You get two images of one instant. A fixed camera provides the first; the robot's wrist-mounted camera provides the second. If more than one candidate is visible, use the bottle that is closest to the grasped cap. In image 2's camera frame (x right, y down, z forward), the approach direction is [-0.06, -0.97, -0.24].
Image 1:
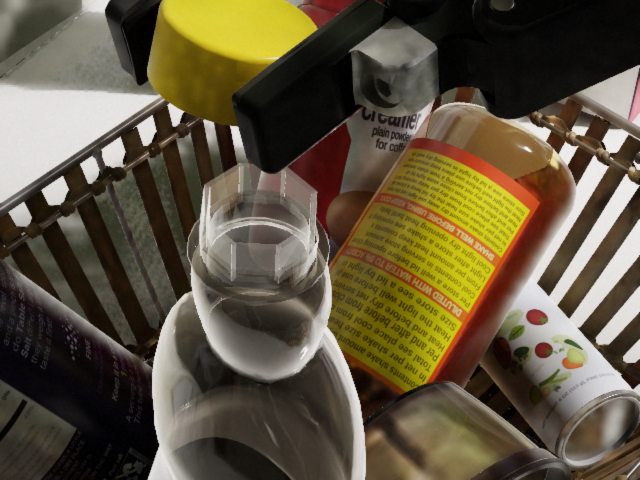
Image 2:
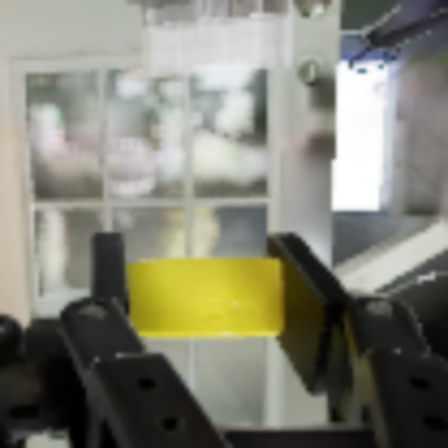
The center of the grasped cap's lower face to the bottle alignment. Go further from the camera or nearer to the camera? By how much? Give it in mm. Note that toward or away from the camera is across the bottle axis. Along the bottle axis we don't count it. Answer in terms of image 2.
nearer, 7.8 mm
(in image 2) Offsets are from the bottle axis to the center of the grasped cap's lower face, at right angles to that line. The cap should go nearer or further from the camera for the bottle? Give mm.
Nearer, 7.8 mm.
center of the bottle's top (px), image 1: (259, 204)
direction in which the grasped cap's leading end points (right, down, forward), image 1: [-0.23, 0.81, 0.54]
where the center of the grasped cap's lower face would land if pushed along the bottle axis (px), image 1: (228, 217)
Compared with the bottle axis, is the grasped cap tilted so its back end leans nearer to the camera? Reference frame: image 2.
yes
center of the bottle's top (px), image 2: (215, 73)
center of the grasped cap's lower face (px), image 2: (202, 262)
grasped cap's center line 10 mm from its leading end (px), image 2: (203, 306)
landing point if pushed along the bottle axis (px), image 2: (199, 74)
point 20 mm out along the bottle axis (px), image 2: (216, 172)
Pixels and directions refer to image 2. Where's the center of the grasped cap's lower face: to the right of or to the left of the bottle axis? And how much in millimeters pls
left, 3.2 mm
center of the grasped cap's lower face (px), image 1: (226, 85)
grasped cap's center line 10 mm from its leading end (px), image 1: (236, 44)
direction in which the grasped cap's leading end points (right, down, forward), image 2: [-0.02, -1.00, 0.07]
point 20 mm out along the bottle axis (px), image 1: (260, 143)
